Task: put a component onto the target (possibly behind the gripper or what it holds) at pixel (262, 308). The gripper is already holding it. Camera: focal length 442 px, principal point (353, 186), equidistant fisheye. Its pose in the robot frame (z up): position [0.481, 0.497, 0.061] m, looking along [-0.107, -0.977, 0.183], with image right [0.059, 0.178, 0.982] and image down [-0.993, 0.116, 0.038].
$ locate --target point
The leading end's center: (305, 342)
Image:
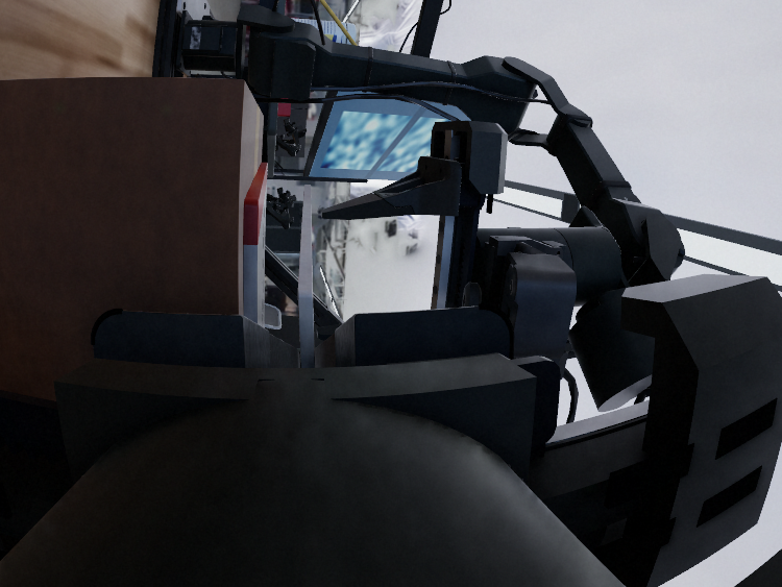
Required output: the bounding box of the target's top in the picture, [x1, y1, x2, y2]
[259, 161, 267, 535]

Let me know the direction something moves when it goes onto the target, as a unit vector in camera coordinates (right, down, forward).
[-0.98, -0.04, -0.18]

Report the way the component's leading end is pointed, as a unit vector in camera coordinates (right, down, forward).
[-1.00, 0.01, -0.10]

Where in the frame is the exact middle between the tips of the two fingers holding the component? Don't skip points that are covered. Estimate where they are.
(307, 361)

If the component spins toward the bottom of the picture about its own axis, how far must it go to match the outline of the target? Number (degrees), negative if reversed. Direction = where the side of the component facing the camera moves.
-4

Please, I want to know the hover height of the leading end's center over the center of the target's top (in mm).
20.8 mm

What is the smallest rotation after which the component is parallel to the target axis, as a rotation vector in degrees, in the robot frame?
[5, -3, 0]

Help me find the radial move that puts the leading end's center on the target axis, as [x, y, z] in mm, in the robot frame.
[17.6, 0.0, 0.0]

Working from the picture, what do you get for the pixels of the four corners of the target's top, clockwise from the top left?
(267, 161), (267, 535), (264, 349), (259, 198)

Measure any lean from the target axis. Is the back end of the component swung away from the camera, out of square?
No

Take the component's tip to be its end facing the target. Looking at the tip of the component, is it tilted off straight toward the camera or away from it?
Away

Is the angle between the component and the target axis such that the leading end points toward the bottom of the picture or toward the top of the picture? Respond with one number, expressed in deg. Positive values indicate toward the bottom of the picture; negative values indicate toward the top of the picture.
1

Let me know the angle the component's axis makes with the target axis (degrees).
6°

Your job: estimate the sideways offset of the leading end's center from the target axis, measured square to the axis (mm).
17.6 mm
